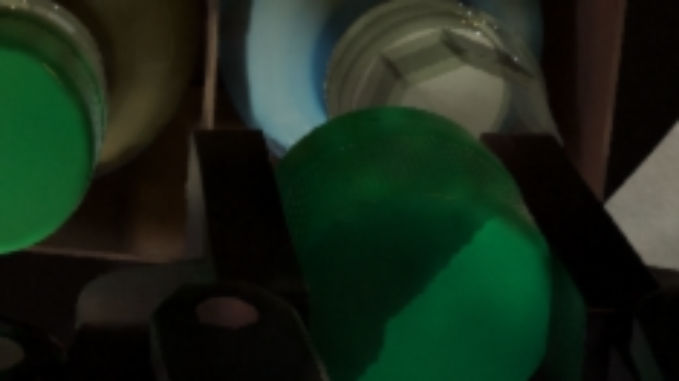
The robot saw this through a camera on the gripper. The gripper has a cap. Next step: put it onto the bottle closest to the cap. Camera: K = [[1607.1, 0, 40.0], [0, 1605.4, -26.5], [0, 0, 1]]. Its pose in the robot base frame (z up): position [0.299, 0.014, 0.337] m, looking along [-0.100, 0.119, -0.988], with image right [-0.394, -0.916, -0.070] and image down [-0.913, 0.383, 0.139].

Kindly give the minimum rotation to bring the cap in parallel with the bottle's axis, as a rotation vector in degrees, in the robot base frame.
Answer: [1, 10, 0]
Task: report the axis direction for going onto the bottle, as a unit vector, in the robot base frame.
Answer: [0.00, 0.00, -1.00]
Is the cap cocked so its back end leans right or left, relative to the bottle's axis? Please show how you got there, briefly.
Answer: Leading end at (383, 221)
10 mm back along its center line: (402, 270)
If it were straight, that would be at (398, 252)
The difference has a component of 5.4 px right
At about 10.85 px/mm, that's 5.4 / 10.85 = 0.5 mm
Its back end leans asin(0.5 / 10) = 3° that way, so its leading end points left
Final answer: right
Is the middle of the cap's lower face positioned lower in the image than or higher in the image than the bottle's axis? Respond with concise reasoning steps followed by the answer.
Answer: Leading end at (383, 221), bottle at (465, 146)
Gap along the axis ≈ 16.0 mm
Pushed straight on, it lands at (362, 178)
Its miss has a component of 34.6 px toward the bottom of the picture
Scale that way ≈ 8.94 px/mm
Offset = 34.6 / 8.94 = 3.9 mm
Final answer: lower
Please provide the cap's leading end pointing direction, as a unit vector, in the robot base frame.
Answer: [0.18, -0.02, -0.98]
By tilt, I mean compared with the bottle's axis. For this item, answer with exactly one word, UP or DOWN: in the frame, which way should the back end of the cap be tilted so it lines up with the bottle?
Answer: UP
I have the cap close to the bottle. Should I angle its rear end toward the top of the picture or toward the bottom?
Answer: Top
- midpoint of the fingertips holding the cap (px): (363, 216)
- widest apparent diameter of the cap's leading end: 254 px
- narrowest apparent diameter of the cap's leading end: 224 px
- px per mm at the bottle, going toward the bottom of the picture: 9.0
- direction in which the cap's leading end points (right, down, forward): [0.02, -0.31, 0.95]
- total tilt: 10 degrees
